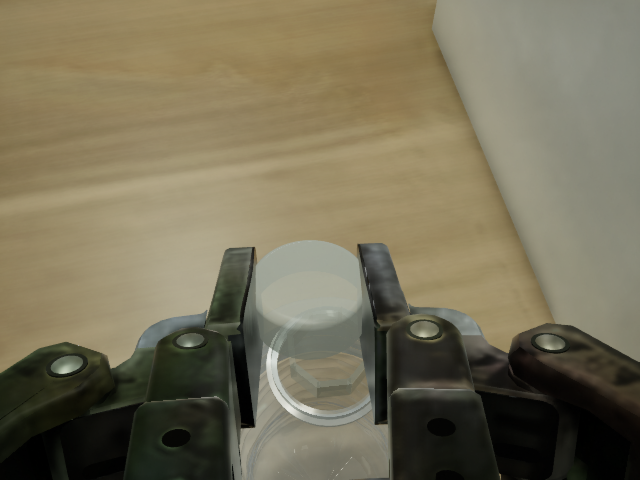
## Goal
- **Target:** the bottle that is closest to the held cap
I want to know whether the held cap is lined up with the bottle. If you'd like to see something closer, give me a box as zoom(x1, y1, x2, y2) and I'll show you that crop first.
zoom(230, 190, 420, 380)
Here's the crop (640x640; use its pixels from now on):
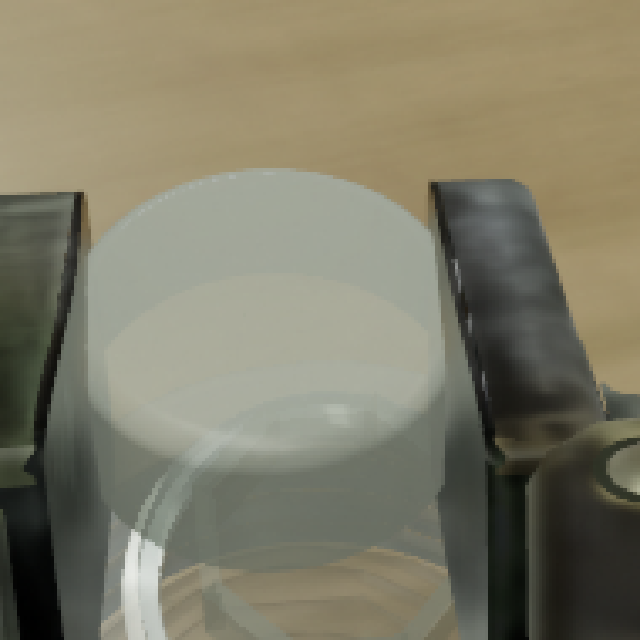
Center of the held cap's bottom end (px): (270, 413)
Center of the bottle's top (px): (336, 525)
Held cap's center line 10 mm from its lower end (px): (264, 311)
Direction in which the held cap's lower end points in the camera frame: [0.03, 0.72, 0.70]
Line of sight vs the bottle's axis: 21°
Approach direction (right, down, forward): [-0.01, 0.49, 0.87]
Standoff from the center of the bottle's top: 7.4 mm
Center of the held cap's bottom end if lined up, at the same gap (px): (338, 483)
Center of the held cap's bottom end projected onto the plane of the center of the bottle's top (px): (271, 457)
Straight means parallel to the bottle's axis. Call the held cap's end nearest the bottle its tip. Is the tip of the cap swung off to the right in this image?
Yes.
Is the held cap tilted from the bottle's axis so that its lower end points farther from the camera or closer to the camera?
Closer
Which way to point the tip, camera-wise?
Away from the camera.
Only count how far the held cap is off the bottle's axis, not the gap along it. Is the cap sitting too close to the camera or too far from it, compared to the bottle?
Too far
